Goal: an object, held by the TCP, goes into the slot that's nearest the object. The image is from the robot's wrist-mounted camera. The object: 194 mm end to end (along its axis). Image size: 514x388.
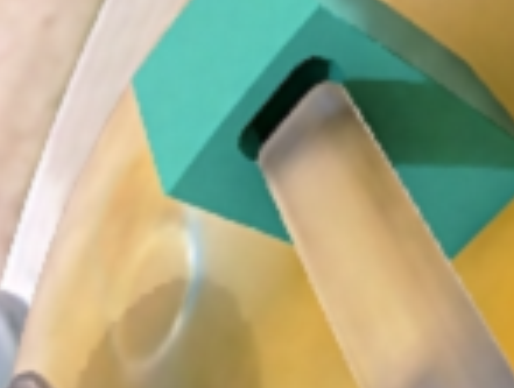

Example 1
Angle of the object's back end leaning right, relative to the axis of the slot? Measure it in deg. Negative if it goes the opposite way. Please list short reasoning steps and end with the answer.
Leading end at (301, 127)
30 mm back along its center line: (363, 245)
If it were straight, that would be at (364, 244)
The difference has a component of 1.6 px left
At about 7.71 px/mm, that's 1.6 / 7.71 = 0.2 mm
Its back end leans asin(0.2 / 30) = 0° that way
=> 0
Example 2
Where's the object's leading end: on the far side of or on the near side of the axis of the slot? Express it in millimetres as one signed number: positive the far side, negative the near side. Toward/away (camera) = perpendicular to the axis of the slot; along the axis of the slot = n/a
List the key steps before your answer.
Leading end at (301, 127), slot at (290, 110)
Gap along the axis ≈ 1.9 mm
Pushed straight in, it lands at (298, 121)
Its miss has a component of 13.2 px to the far side
Scale that way ≈ 5.03 px/mm
Offset = 13.2 / 5.03 = 2.6 mm
=> 2.6
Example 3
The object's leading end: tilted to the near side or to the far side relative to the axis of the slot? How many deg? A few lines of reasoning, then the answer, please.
If it were straight, the object would be seen about 36° from end-on
It's seen about 37° from end-on
Its back end leans 37 - 36 = 1° to the far side, so its leading end points to the near side
=> 1 deg to the near side
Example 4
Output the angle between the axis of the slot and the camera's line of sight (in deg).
35
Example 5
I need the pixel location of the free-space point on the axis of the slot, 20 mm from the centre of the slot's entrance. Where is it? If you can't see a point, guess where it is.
(328, 181)
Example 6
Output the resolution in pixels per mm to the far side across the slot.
5.1
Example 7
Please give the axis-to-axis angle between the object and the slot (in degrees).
1
